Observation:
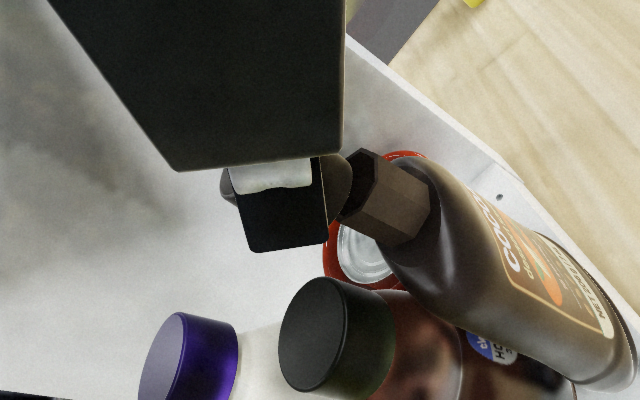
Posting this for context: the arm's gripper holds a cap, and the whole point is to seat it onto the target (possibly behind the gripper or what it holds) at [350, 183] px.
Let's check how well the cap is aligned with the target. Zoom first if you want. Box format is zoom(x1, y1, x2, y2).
zoom(210, 140, 400, 330)
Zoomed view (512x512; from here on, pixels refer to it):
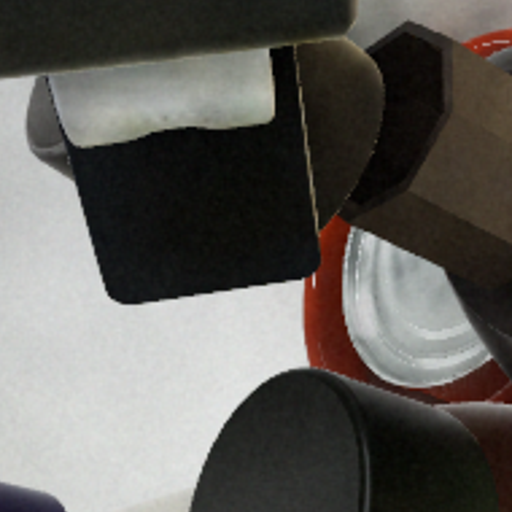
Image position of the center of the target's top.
(377, 118)
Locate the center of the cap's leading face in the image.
(287, 160)
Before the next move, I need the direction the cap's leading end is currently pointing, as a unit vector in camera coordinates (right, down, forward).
[0.72, 0.49, 0.50]
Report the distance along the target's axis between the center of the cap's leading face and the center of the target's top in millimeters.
6.1 mm
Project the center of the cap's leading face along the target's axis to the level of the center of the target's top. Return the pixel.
(328, 180)
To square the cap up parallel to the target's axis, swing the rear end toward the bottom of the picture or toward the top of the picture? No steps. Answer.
down
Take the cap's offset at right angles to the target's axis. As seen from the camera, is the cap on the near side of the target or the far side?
far
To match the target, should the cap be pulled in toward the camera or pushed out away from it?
Pulled in
